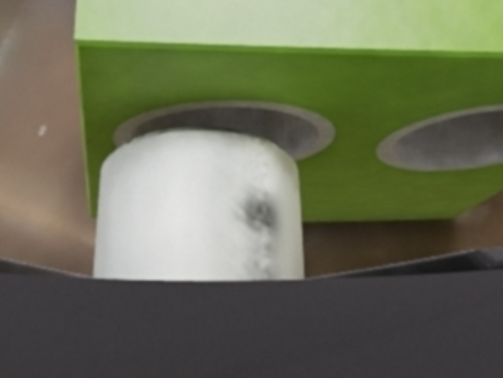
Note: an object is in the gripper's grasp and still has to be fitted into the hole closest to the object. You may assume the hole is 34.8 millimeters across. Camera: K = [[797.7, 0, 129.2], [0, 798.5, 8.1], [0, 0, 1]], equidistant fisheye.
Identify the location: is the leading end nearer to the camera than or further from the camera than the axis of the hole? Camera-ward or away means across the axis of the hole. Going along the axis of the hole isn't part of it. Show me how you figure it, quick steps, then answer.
Leading end at [199, 170], hole at [224, 140]
Gap along the axis ≈ 7.2 mm
Pushed straight in, it lands at [199, 130]
Its miss has a component of 10.1 px nearer to the camera
Scale that way ≈ 1.77 px/mm
Offset = 10.1 / 1.77 = 5.7 mm
=> nearer
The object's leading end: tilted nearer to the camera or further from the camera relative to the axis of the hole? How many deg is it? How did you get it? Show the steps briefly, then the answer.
Leading end at [199, 170]
10 mm back along its center line: [199, 223]
If it were straight, that would be at [199, 226]
The difference has a component of 2.2 px nearer to the camera
At about 1.24 px/mm, that's 2.2 / 1.24 = 1.8 mm
Its back end leans asin(1.8 / 10) = 10° that way, so its leading end points further from the camera
=> 10 degrees further
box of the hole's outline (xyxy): [129, 107, 319, 166]
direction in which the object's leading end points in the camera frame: [0.05, -0.79, 0.61]
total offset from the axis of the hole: 7.2 mm
